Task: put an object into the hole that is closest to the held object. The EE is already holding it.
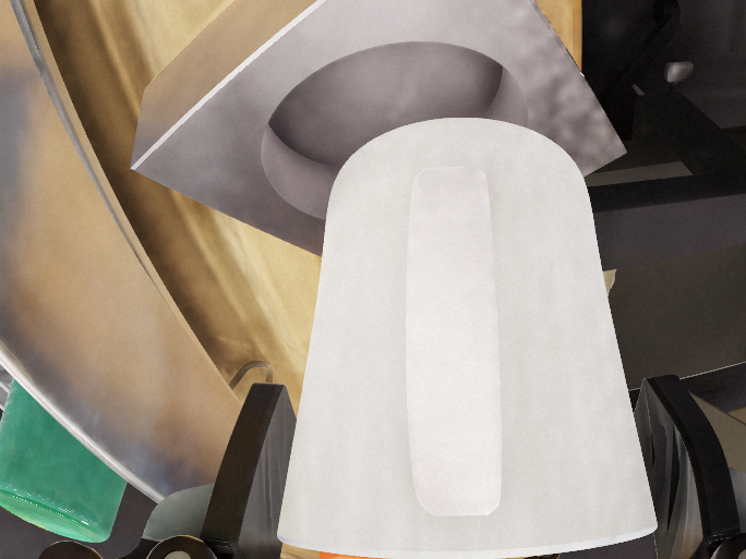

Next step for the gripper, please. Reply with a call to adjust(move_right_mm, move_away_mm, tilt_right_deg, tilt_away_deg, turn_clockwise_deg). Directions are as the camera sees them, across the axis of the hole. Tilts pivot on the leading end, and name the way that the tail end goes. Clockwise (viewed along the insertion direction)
adjust(-11.3, -12.9, 13, 1, 0)
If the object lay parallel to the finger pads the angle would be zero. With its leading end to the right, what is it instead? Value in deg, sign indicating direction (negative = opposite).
-1
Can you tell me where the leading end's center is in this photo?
[458, 195]
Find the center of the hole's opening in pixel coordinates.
[398, 149]
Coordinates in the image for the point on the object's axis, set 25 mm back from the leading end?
[461, 285]
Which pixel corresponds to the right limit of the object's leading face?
[579, 184]
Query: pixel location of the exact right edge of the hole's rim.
[528, 113]
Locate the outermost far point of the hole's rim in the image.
[421, 217]
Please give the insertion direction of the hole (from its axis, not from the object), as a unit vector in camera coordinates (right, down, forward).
[-0.23, -0.79, 0.57]
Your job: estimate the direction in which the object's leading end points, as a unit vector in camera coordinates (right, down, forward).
[-0.01, -0.82, 0.58]
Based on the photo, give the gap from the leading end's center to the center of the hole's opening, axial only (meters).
0.0093
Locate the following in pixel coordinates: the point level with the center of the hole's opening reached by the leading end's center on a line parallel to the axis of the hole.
[449, 167]
